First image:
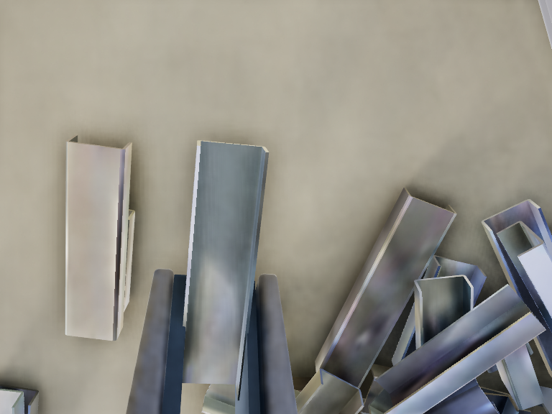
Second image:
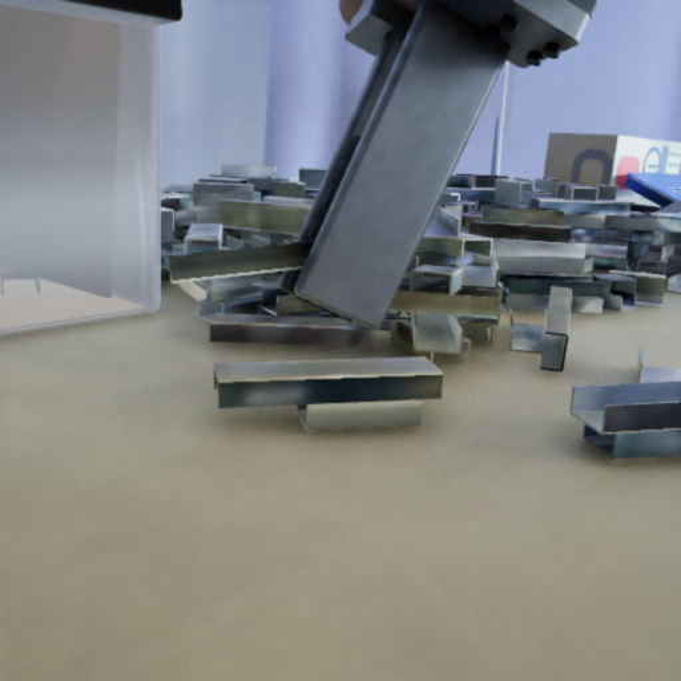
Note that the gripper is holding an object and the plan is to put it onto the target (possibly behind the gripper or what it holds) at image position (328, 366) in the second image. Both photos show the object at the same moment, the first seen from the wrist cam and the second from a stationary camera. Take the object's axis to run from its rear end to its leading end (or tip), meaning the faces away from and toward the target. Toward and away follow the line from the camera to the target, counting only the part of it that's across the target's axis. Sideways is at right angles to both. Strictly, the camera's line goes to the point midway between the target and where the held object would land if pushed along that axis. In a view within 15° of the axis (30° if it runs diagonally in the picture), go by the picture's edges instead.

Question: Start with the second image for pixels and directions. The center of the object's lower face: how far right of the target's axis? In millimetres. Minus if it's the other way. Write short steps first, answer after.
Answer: Leading end at (275, 270), target at (328, 366)
Gap along the axis ≈ 16.2 mm
Pushed straight on, it lands at (274, 333)
Its miss has a component of 54.6 px left
Scale that way ≈ 4.25 px/mm
Offset = 54.6 / 4.25 = 12.8 mm
So: -12.8
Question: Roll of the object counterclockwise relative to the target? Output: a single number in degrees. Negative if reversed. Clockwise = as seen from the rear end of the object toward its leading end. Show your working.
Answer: Across its leading end, its midline runs from (171, 282) to (372, 259)
Matched to the target, that would run from (171, 282) to (373, 259)
So it's rolled about 1° counterclockwise
So: 1
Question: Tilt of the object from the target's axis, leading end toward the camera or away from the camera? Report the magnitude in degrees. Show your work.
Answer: If it were straight, the object would be seen about 80° from end-on
It's seen about 86° from end-on
Its rear end leans 86 - 80 = 6° away from the camera, so its leading end points toward the camera
So: toward, 6°
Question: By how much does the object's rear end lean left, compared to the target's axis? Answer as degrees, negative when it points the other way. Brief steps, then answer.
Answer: Leading end at (275, 270)
10 mm back along its center line: (270, 229)
If it were straight, that would be at (275, 229)
The difference has a component of 5.4 px left
At about 4.1 px/mm, that's 5.4 / 4.1 = 1.3 mm
Its rear end leans asin(1.3 / 10) = 7° that way, so its leading end points right
So: 7
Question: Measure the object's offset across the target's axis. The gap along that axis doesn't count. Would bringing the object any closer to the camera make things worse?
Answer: No
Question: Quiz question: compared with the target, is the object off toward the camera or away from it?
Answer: Away from it
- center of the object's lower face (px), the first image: (219, 269)
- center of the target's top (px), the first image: (92, 248)
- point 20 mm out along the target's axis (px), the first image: (59, 293)
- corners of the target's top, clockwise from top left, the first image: (63, 140), (125, 148), (117, 341), (63, 335)
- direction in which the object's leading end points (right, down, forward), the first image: [-0.14, -0.27, 0.95]
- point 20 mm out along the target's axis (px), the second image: (331, 276)
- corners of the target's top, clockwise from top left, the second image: (212, 361), (424, 355), (444, 371), (217, 379)
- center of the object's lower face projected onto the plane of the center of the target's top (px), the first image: (226, 236)
